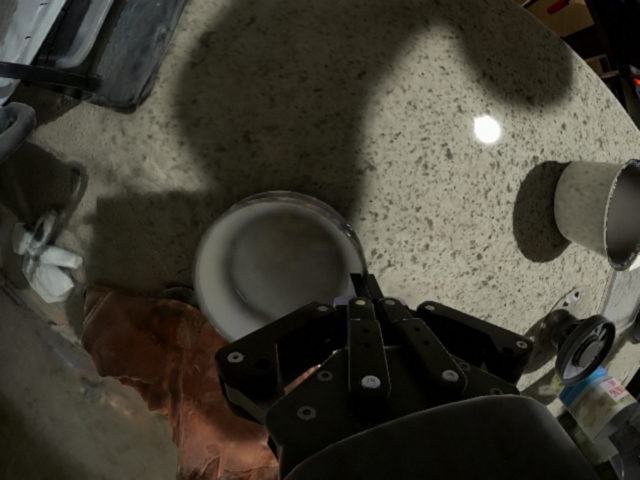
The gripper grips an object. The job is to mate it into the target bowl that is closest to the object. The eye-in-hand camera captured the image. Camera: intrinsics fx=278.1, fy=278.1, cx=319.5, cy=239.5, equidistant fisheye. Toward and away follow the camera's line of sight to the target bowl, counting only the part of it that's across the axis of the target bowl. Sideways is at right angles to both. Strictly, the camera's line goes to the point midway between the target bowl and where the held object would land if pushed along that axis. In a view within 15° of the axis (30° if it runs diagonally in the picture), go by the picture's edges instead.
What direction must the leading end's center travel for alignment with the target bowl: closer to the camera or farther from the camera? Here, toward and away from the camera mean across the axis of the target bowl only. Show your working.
Leading end at (286, 267), target bowl at (281, 276)
Gap along the axis ≈ 8.4 mm
Pushed straight in, it lands at (288, 263)
Its miss has a component of 14.8 px closer to the camera
Scale that way ≈ 1.17 px/mm
Offset = 14.8 / 1.17 = 12.6 mm
So: farther
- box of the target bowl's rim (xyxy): [206, 196, 361, 341]
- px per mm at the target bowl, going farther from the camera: 1.1
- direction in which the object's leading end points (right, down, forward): [0.03, -0.25, 0.97]
